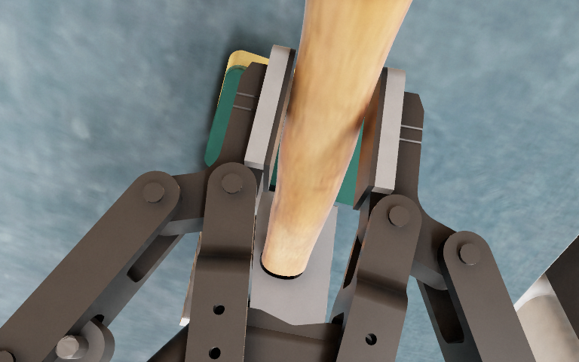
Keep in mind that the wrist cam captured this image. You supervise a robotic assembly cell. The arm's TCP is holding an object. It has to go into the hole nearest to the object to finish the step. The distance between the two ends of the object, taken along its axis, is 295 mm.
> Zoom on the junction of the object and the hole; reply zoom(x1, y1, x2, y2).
zoom(230, 190, 350, 310)
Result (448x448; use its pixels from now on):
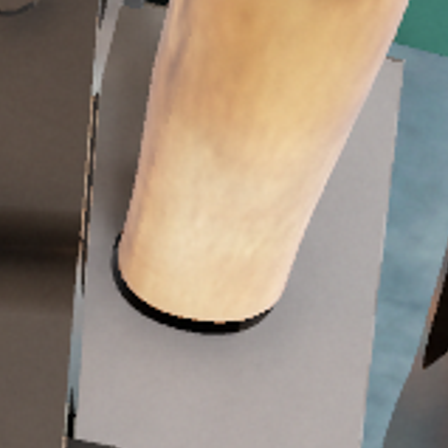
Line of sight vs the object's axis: 15.6°
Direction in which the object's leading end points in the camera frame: [-0.08, 0.41, 0.91]
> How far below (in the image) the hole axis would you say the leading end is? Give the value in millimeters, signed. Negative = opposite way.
0.0
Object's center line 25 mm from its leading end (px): (213, 221)
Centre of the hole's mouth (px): (196, 270)
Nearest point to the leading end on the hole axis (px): (202, 264)
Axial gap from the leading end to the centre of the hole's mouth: 5.0 mm
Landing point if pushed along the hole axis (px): (196, 270)
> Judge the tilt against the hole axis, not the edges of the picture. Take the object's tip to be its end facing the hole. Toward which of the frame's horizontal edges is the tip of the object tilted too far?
Toward the bottom edge
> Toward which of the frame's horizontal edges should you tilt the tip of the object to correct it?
Toward the top edge
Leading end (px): (202, 263)
